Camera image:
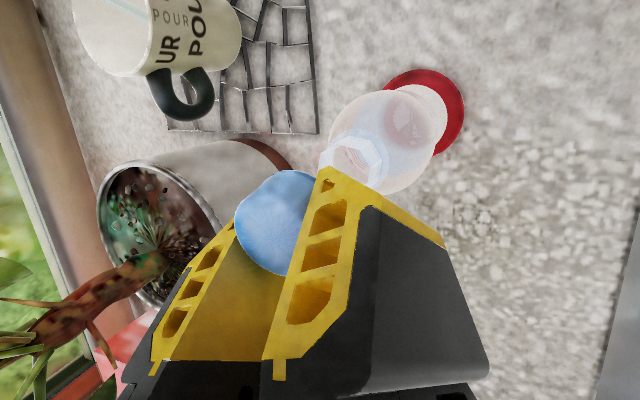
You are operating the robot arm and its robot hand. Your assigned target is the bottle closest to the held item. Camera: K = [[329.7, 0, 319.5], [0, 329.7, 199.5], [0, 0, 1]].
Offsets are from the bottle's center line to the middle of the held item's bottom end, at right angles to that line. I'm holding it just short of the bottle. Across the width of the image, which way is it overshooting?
To the left.
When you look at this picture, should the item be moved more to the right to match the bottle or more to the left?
right
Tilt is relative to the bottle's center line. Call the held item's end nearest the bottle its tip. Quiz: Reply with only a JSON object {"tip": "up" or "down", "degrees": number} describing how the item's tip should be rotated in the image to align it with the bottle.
{"tip": "down", "degrees": 9.3}
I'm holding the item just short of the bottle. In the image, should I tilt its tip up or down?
Down
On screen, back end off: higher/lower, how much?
Lower, 9.3°
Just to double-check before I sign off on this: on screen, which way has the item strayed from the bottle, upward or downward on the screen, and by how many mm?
Downward, 6 mm
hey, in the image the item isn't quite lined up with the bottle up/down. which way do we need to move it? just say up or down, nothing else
up
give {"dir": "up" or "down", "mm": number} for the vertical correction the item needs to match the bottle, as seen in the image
{"dir": "up", "mm": 6}
